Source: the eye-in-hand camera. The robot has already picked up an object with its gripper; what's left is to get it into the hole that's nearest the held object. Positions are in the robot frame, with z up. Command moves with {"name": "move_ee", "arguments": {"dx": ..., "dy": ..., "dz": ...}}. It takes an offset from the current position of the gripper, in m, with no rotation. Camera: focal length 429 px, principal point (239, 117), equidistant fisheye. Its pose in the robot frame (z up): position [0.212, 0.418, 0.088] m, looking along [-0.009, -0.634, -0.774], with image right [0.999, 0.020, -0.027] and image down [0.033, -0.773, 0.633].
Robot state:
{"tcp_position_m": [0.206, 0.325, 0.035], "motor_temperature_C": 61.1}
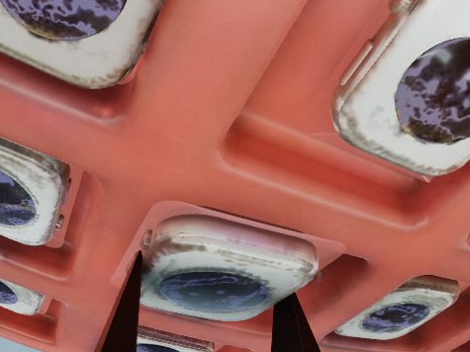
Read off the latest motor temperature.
61.1 C
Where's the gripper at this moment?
[0.206, 0.325, 0.035]
